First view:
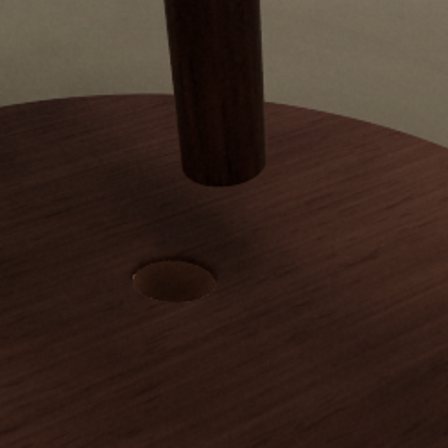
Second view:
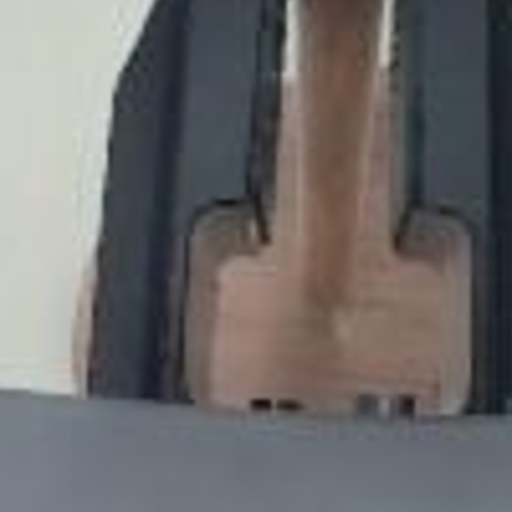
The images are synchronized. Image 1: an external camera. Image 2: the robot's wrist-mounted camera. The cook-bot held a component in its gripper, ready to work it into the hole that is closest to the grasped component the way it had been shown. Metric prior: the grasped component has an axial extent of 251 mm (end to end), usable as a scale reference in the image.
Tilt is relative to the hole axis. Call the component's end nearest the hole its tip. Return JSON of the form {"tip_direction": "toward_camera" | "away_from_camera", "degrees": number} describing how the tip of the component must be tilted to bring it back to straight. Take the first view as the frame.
{"tip_direction": "toward_camera", "degrees": 4}
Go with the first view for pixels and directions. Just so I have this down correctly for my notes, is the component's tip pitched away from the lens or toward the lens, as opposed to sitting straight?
Away
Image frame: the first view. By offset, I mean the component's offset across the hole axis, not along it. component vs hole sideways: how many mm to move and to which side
6.4 mm, left
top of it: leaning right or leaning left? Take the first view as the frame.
left
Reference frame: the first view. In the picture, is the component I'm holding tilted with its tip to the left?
No
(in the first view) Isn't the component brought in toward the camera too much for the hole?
No
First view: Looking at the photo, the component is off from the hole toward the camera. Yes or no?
No
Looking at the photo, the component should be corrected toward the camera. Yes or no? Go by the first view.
Yes
